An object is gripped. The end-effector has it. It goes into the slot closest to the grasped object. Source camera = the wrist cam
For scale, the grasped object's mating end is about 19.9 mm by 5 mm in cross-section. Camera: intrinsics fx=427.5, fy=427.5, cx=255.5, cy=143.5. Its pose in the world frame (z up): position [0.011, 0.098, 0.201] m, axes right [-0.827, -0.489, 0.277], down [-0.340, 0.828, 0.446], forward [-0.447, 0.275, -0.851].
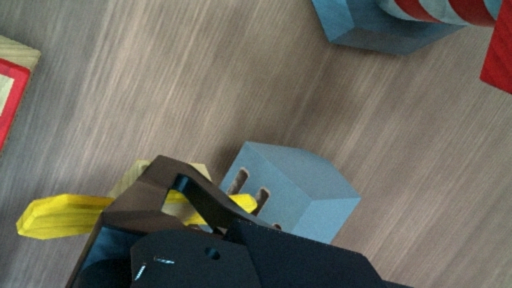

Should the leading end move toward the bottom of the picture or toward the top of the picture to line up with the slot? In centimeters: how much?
down, 0.02 cm
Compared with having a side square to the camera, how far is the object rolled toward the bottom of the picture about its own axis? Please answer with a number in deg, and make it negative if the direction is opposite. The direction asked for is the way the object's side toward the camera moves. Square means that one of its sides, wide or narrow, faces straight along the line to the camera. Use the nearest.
-30
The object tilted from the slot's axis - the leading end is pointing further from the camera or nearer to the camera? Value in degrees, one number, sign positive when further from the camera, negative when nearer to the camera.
-4
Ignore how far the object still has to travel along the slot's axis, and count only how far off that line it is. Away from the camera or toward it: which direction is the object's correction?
Toward the camera.
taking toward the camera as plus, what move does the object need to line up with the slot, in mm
+1.7 mm
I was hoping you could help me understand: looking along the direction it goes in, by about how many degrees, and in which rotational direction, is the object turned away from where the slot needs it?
19° clockwise
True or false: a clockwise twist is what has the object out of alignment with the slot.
True
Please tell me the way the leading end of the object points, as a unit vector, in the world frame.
[-0.90, -0.04, -0.42]
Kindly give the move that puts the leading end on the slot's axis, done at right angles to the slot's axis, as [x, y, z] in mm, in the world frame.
[-0.7, -1.0, 1.2]
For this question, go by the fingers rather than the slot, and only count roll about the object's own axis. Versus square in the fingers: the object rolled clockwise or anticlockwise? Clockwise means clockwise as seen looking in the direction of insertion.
clockwise
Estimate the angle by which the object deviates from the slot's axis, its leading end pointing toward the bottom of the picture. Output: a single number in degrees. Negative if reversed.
1
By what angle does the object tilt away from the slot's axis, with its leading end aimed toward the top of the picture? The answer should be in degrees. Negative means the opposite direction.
-1
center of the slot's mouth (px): (254, 209)
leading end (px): (247, 209)
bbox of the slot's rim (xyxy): [241, 188, 268, 229]
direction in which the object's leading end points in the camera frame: [0.65, 0.09, 0.76]
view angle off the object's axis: 42°
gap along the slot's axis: 0.28 cm
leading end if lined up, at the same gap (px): (250, 209)
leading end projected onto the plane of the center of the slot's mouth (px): (251, 208)
